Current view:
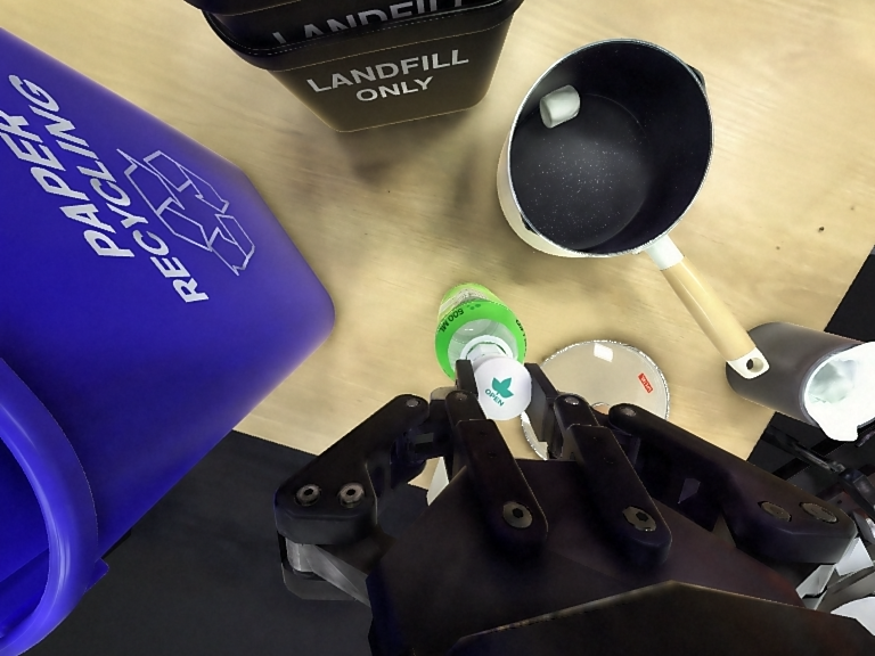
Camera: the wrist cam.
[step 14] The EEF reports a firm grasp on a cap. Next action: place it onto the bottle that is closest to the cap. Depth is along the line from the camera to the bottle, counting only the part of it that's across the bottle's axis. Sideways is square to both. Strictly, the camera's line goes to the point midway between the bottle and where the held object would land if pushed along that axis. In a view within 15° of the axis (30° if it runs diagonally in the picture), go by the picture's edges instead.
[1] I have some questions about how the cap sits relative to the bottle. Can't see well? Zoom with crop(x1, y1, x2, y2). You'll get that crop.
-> crop(430, 330, 550, 450)
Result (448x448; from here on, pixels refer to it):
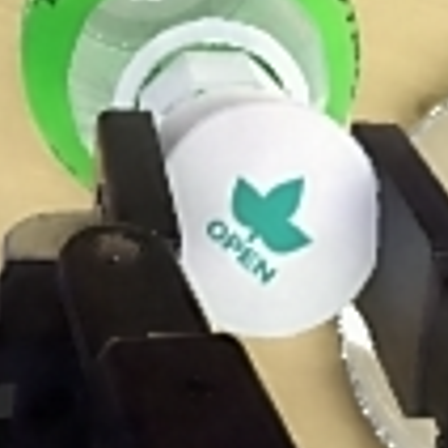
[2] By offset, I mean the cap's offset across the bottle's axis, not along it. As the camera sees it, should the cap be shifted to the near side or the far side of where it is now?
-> the near side
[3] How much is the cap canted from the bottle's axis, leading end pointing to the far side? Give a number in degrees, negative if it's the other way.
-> 12
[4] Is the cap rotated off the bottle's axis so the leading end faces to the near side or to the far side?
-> Far side
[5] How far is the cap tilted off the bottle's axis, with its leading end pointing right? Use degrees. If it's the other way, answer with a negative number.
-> -7
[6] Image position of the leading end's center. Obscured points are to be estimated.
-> (238, 193)
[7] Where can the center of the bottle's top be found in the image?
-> (224, 158)
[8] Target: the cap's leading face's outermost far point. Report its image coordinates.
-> (276, 293)
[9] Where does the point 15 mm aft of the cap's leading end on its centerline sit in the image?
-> (258, 210)
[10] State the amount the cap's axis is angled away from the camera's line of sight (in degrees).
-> 13 degrees
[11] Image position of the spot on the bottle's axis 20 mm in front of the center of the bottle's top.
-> (243, 210)
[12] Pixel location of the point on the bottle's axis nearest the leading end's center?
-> (232, 179)
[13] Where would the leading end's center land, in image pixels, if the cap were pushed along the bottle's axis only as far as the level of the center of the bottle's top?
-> (230, 170)
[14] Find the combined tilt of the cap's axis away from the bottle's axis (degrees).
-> 13 degrees
